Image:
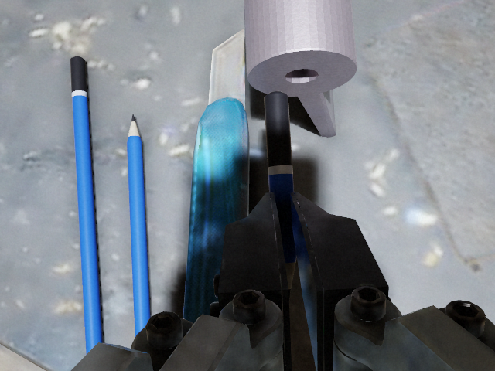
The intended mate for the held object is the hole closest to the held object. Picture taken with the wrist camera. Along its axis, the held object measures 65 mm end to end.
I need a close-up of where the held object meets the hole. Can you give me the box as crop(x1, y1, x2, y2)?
crop(200, 30, 360, 190)
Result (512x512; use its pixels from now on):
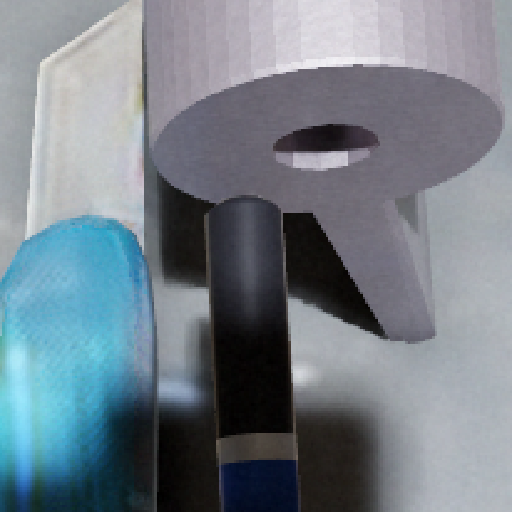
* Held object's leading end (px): [242, 198]
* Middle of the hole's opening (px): [325, 147]
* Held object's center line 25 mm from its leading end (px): [257, 453]
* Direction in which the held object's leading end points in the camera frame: [-0.05, -1.00, 0.08]
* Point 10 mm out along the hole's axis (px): [331, 240]
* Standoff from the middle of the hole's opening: 7.4 mm
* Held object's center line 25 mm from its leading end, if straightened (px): [255, 449]
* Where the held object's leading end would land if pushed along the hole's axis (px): [238, 127]
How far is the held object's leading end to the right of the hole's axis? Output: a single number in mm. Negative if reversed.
-8.5
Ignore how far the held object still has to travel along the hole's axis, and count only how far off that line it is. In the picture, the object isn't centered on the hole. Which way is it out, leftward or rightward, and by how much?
Leftward, 8.5 mm
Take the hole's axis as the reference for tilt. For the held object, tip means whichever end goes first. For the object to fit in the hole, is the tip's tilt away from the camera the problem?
No
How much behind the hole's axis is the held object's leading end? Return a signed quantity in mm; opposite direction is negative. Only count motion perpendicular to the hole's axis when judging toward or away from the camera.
-6.5
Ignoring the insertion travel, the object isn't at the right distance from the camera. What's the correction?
Move it farther from the camera.
